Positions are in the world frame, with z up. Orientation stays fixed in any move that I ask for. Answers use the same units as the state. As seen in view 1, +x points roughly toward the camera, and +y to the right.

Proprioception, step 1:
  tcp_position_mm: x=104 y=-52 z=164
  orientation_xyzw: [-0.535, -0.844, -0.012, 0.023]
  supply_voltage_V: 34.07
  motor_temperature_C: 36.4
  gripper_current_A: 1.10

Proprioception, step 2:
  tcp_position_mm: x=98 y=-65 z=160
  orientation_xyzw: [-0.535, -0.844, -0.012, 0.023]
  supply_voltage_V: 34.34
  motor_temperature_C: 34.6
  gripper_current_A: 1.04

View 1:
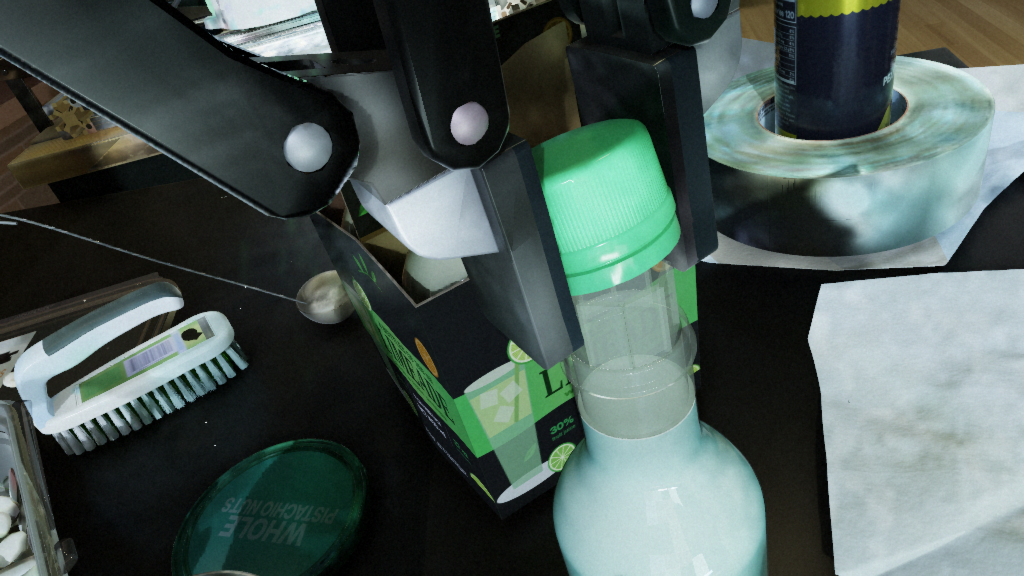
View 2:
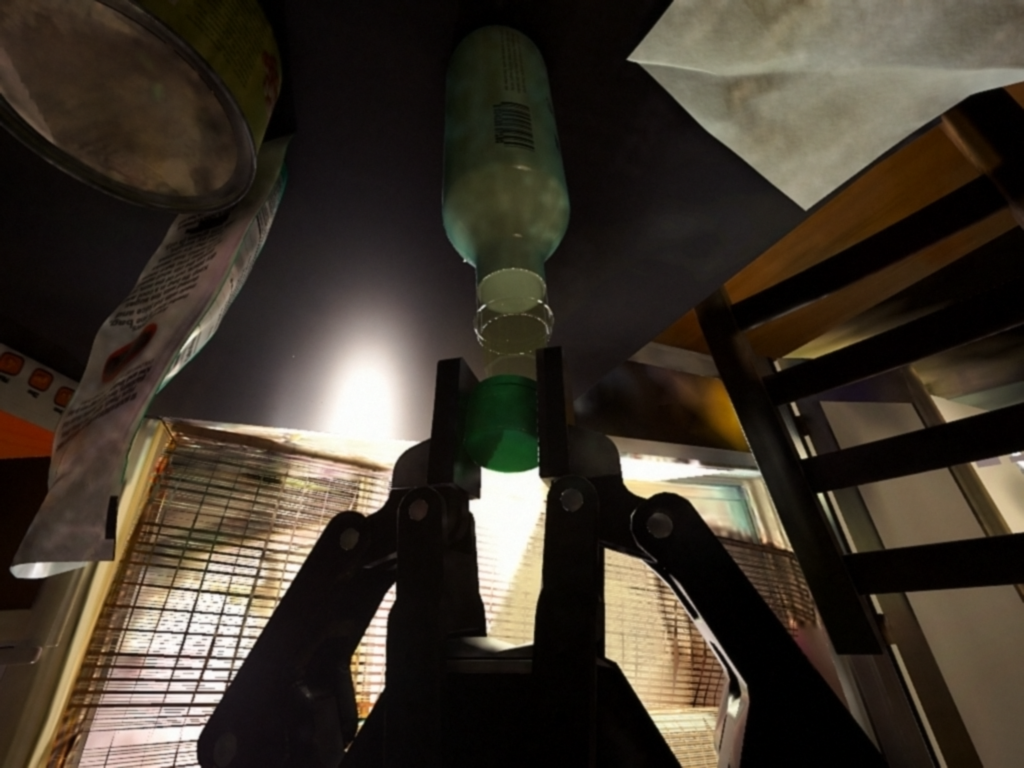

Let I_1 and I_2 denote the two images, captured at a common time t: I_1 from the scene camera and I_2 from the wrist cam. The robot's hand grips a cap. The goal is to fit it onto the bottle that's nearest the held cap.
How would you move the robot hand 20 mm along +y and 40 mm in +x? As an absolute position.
x=138 y=-45 z=160
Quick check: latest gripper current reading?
1.04 A
